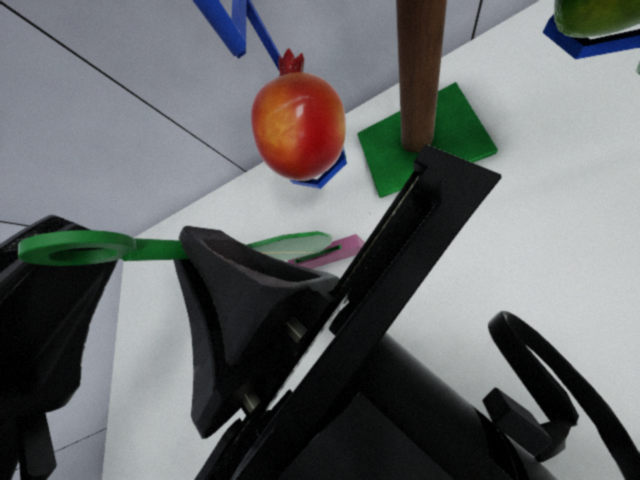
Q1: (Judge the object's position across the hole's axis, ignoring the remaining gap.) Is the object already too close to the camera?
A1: Yes

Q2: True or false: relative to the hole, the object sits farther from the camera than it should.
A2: False

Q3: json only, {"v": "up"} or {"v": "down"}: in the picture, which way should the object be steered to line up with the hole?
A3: {"v": "down"}

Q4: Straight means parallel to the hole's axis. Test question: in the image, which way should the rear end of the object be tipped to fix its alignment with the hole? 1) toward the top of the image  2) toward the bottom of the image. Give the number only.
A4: 1
